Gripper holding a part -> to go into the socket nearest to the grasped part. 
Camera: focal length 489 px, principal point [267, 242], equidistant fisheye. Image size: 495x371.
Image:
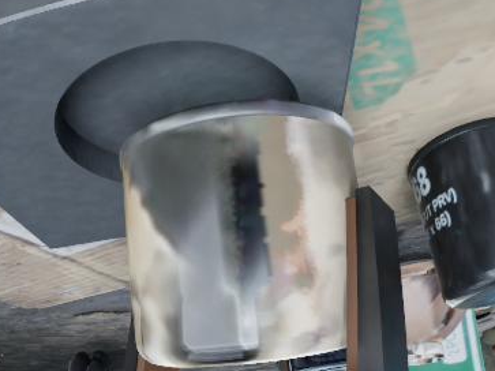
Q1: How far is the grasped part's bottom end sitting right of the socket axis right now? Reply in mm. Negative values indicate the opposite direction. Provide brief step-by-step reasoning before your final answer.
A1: Leading end at [236, 145], socket at [178, 128]
Gap along the axis ≈ 6.7 mm
Pushed straight in, it lands at [233, 126]
Its miss has a component of 55.1 px right
Scale that way ≈ 3.37 px/mm
Offset = 55.1 / 3.37 = 16.4 mm
=> 16.4
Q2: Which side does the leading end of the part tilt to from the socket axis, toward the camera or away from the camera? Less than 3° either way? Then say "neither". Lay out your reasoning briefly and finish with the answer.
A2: If it were straight, the part would be seen about 58° from end-on
It's seen about 70° from end-on
Its back end leans 70 - 58 = 12° away from the camera, so its leading end points toward the camera
=> Toward
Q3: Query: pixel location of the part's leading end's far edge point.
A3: [235, 177]
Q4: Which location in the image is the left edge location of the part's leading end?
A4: [123, 156]
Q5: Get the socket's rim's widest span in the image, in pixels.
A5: 246 px
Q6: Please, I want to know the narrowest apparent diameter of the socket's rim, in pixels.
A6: 145 px
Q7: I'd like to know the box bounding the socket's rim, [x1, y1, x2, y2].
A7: [54, 40, 300, 186]
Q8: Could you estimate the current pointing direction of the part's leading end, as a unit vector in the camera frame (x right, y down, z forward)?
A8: [-0.11, -0.98, 0.15]
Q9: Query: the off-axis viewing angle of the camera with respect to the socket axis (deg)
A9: 55°
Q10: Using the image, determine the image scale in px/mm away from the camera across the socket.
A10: 1.9
